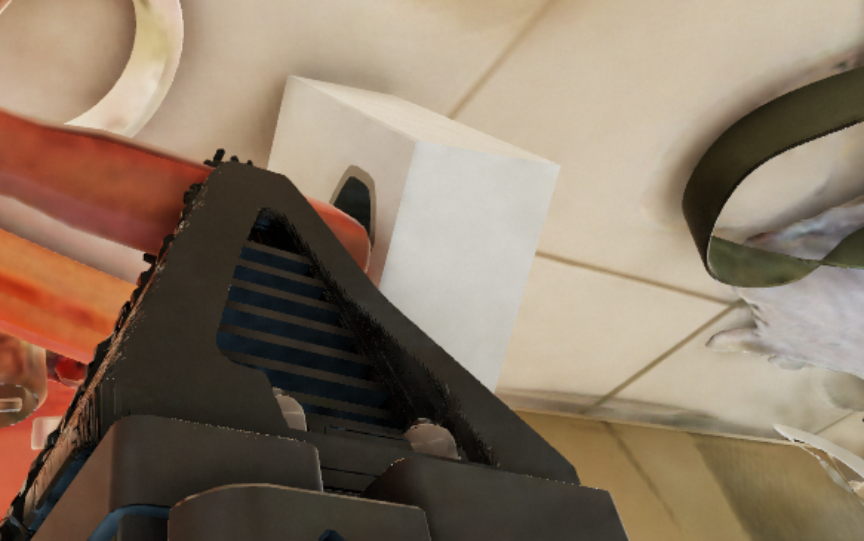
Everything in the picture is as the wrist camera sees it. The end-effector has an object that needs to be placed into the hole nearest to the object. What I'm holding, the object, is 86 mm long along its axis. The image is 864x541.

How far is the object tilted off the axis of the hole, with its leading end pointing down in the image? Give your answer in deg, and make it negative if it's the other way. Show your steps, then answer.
Leading end at x=359, y=263
50 mm back along its center line: x=121, y=188
If it were straight, that would be at x=109, y=237
The difference has a component of 49.7 px up in the image
At about 5.6 px/mm, that's 49.7 / 5.6 = 8.9 mm
Its tail end leans asin(8.9 / 50) = 10° that way, so its leading end points down in the image
Answer: +10
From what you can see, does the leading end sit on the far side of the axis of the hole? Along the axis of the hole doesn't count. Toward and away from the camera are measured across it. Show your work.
Leading end at x=359, y=263, hole at x=349, y=223
Gap along the axis ≈ 1.3 mm
Pushed straight in, it lands at x=365, y=263
Its miss has a component of 20.2 px towards the camera
Scale that way ≈ 2.09 px/mm
Offset = 20.2 / 2.09 = 9.7 mm
Answer: No
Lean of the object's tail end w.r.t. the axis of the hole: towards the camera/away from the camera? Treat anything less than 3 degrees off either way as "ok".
ok
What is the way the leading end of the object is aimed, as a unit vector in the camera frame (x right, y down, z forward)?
[0.87, 0.31, 0.39]
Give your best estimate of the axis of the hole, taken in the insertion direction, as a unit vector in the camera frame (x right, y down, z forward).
[0.91, 0.13, 0.40]
